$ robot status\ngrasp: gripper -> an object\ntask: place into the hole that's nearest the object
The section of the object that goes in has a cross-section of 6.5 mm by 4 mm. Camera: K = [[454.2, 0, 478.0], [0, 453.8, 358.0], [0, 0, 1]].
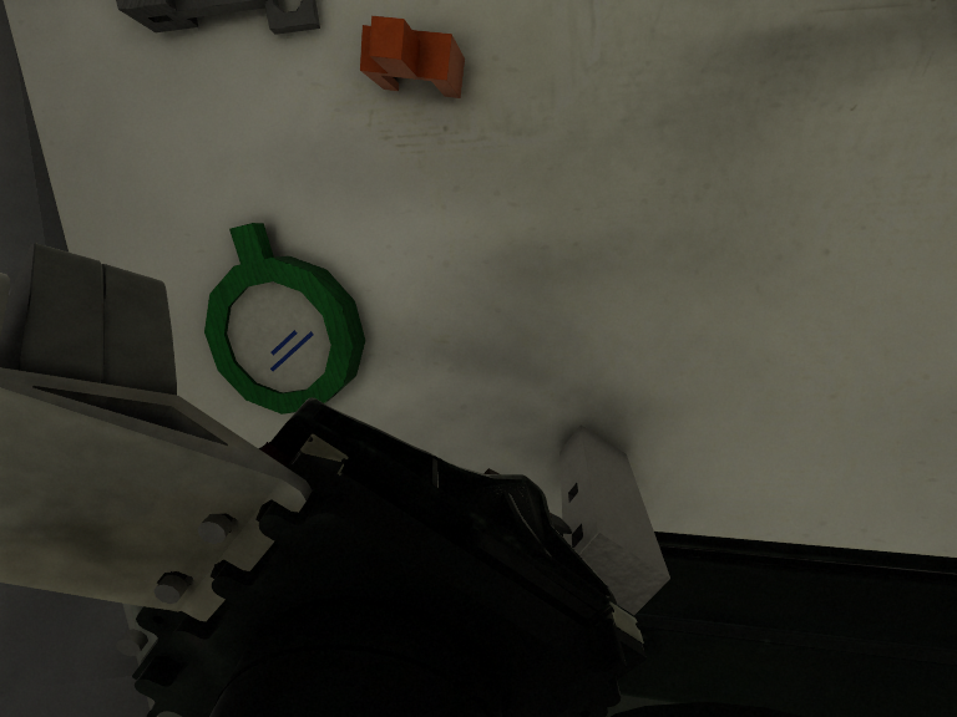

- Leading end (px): (570, 530)
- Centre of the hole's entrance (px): (577, 536)
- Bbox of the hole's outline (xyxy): [571, 522, 583, 549]
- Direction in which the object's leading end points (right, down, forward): [0.77, 0.49, 0.40]
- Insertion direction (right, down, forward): [0.84, 0.54, 0.01]
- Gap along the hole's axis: 3.0 mm
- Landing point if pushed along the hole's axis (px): (575, 534)

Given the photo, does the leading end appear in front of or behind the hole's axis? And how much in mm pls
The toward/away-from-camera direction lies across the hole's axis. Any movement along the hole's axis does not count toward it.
2.6 mm behind

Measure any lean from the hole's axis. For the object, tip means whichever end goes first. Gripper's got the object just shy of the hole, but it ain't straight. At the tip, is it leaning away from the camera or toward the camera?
Away

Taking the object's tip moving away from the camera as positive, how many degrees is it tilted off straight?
22°

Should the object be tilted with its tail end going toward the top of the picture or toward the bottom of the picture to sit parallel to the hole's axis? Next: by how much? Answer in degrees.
5 degrees up

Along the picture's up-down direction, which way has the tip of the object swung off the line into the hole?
Upward

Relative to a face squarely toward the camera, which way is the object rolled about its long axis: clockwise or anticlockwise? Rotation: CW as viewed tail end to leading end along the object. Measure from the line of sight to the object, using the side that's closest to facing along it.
Clockwise

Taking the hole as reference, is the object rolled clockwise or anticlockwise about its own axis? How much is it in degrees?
Hard to tell from this view: probably between 34 degrees clockwise and 8 degrees anticlockwise. I'd look again from closer, or from another side.
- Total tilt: 23 degrees
